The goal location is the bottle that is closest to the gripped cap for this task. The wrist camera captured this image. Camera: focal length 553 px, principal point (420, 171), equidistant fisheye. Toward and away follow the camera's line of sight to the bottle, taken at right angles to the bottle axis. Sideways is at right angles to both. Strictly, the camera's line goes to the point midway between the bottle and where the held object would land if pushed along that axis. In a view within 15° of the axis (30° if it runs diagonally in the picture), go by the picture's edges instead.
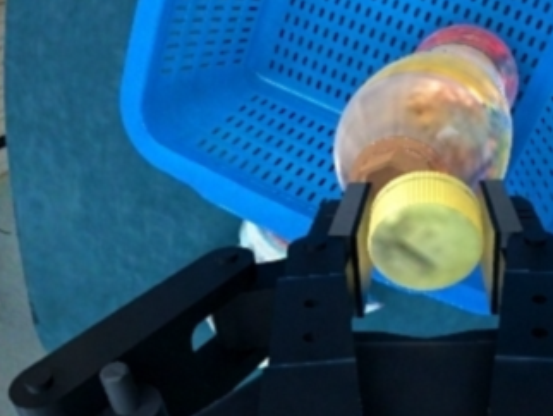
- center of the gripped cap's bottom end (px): (425, 218)
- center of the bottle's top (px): (391, 202)
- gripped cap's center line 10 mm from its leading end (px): (426, 240)
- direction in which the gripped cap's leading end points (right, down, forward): [-0.01, -0.50, 0.86]
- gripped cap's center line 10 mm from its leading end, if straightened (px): (420, 234)
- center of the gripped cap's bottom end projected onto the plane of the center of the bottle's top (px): (428, 210)
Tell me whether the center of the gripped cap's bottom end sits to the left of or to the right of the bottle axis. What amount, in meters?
right, 0.0108 m
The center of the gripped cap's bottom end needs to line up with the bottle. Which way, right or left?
left
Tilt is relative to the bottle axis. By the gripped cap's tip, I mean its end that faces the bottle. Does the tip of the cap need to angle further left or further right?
Further right
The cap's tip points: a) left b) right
a
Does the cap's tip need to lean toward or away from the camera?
It needs to lean away from the camera.
